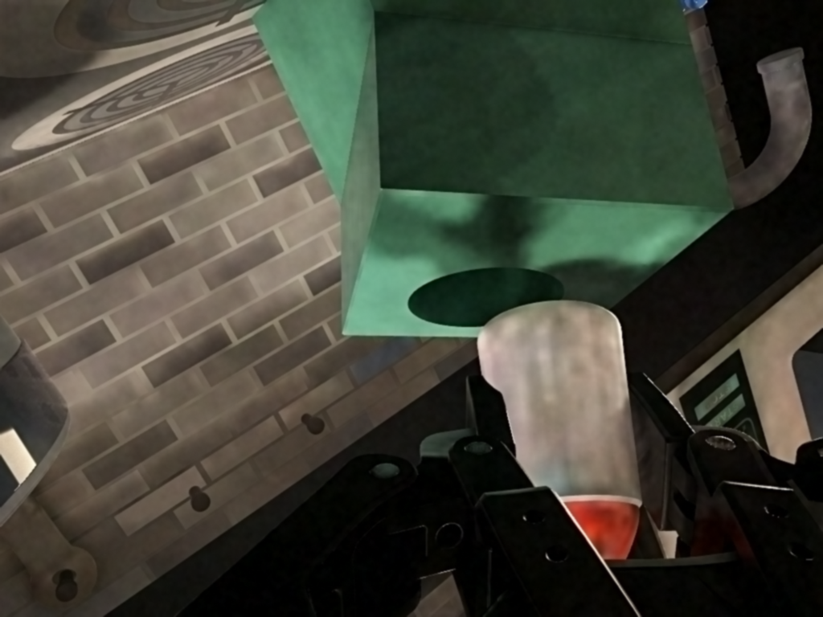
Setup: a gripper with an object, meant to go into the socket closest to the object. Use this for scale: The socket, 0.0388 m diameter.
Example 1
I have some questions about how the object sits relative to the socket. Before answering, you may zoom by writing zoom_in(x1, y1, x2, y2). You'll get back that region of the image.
zoom_in(300, 160, 710, 570)
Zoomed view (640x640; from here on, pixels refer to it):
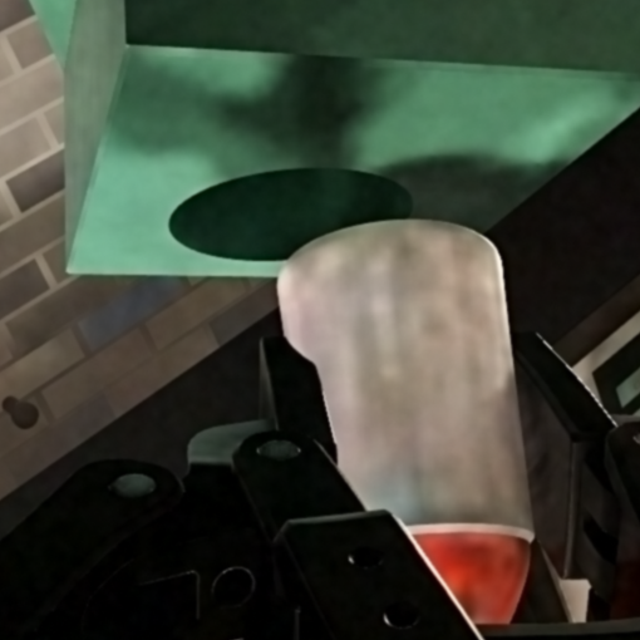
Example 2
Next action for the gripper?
Swing the object's rear end 5° to the far side, pivoting on its leading end. Shift the object 14.4 mm left and 9.5 mm to the near side. Then slide it straight in.
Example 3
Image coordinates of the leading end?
[385, 263]
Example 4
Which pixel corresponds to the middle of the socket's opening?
[289, 219]
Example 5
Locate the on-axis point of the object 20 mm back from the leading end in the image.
[400, 380]
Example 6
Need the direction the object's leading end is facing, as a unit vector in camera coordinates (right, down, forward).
[-0.03, -0.89, 0.45]
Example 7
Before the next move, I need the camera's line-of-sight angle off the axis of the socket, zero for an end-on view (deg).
68°
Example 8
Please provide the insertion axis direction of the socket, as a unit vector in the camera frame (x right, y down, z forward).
[-0.05, -0.93, 0.36]
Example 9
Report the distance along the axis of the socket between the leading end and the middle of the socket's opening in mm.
5.9 mm
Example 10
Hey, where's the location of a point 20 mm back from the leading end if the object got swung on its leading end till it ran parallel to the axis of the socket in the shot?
[401, 383]
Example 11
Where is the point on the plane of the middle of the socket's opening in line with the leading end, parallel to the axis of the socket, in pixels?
[381, 230]
